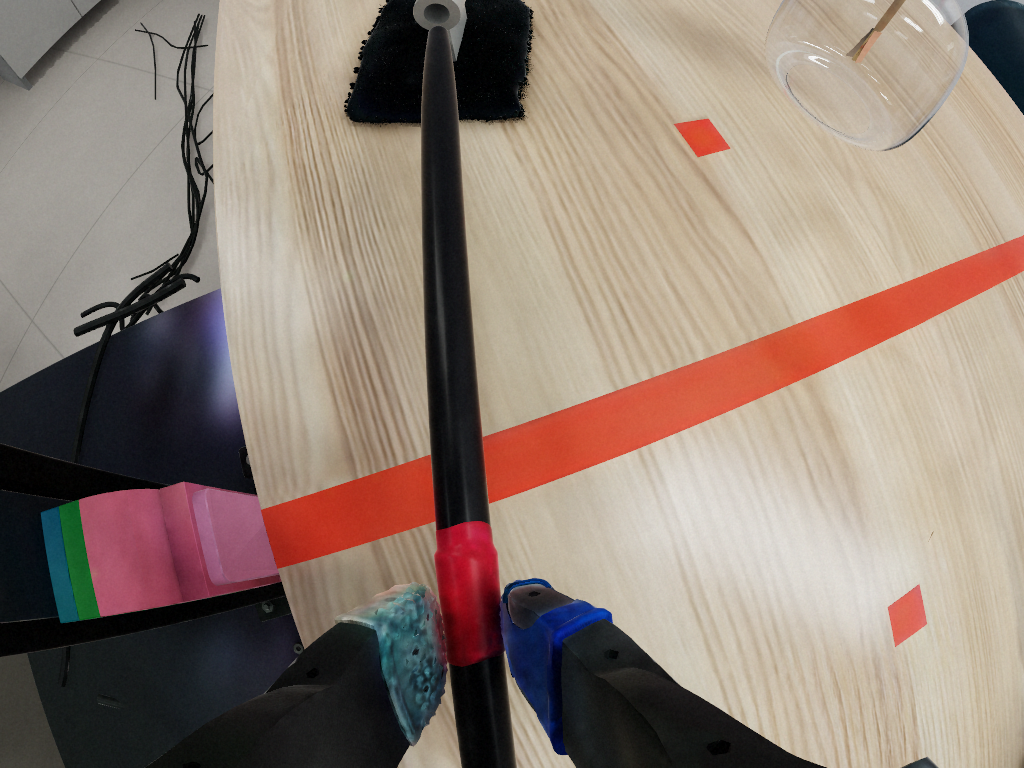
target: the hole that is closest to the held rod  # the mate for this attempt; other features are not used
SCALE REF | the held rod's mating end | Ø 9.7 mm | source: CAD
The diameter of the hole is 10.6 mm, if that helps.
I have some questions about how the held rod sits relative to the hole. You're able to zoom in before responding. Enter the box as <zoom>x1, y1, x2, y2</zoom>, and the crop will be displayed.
<zoom>400, 0, 500, 100</zoom>
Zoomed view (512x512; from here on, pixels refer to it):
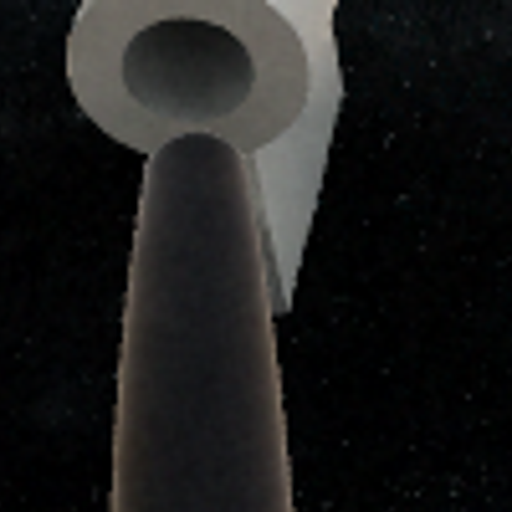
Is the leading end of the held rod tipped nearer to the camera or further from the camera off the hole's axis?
further
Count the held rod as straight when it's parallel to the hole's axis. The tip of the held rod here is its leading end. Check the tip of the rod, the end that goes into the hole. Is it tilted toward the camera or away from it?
Away from it
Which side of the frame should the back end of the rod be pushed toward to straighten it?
Left
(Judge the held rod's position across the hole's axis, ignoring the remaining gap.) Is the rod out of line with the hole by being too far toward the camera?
Yes
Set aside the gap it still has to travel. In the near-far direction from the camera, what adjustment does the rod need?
Move it farther from the camera.
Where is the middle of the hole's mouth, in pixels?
(187, 70)
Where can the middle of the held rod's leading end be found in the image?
(195, 157)
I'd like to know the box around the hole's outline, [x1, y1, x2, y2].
[120, 18, 254, 121]
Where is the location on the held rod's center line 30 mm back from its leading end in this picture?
(197, 383)
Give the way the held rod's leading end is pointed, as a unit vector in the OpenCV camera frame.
[-0.10, -0.94, 0.31]
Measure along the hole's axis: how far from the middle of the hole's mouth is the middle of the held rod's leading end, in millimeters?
15.8 mm
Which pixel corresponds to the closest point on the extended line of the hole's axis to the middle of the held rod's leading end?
(150, 179)
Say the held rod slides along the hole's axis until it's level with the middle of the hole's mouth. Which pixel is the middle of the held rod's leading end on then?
(230, 49)
